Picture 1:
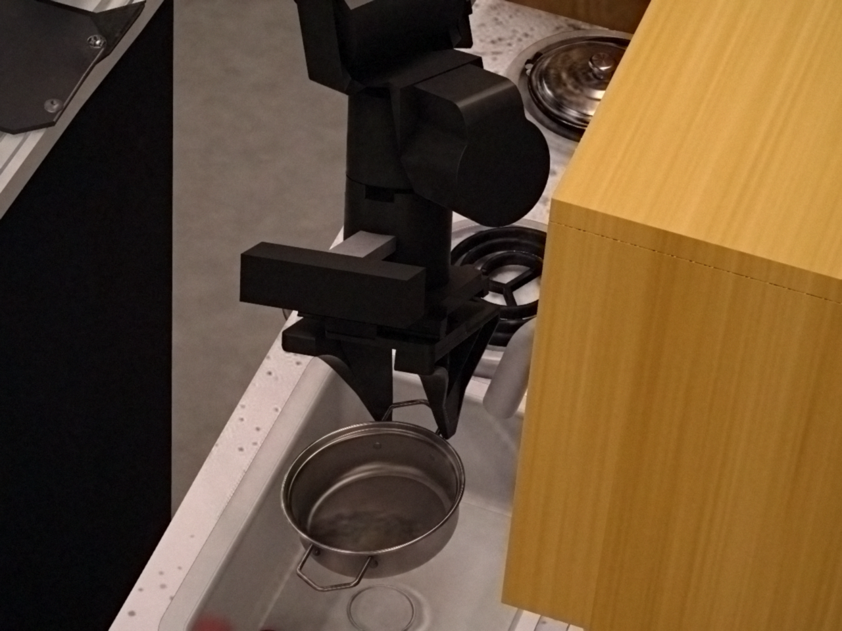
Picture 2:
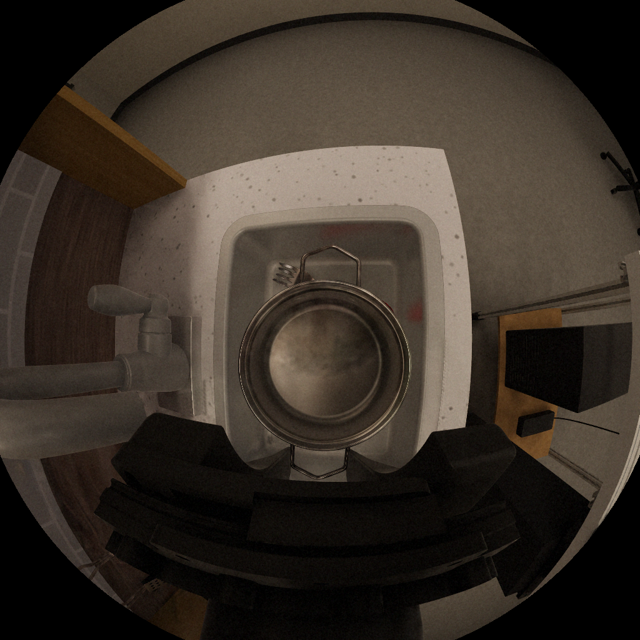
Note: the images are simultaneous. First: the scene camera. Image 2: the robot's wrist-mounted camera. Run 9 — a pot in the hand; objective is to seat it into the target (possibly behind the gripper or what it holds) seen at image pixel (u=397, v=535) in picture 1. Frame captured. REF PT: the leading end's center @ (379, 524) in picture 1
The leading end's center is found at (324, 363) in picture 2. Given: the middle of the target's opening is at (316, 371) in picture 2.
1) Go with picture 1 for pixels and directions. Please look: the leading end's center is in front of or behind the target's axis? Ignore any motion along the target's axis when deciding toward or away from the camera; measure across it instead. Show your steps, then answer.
Picture 1: leading end at (379, 524), target at (397, 535)
Picture 2: leading end at (324, 363), target at (316, 371)
Let g be the gap along the axis, d the offset away from picture 1's camera, and s the offset to the right in picture 1
s ≈ -10.1 mm
In picture 1 it looks 4.9 mm out along the axis: 0.67 g + 0.74 d = 4.9
In picture 2 it looks -1.2 mm across the axis (down is positive): 0.93 d - 0.38 s = -1.2
Solving: g = 13.3 mm, d = -5.4 mm
Final answer: in front

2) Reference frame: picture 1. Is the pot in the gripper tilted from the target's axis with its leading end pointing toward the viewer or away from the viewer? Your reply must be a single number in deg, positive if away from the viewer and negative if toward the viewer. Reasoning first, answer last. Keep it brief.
Leading end at (379, 524)
30 mm back along its center line: (372, 485)
If it were straight, that would be at (382, 486)
The difference has a component of 0.8 px away from the viewer
At about 1.36 px/mm, that's 0.8 / 1.36 = 0.6 mm
Its tail end leans asin(0.6 / 30) = 1° that way, so its leading end points toward the viewer
Final answer: -1
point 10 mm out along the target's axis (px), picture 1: (398, 522)
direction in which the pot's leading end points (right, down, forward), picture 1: [0.12, 0.74, 0.66]
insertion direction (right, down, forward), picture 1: [-0.06, 0.72, 0.69]
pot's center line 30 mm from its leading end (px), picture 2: (325, 368)
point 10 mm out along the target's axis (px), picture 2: (313, 373)
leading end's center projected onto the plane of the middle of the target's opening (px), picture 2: (327, 361)
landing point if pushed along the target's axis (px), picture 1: (378, 540)
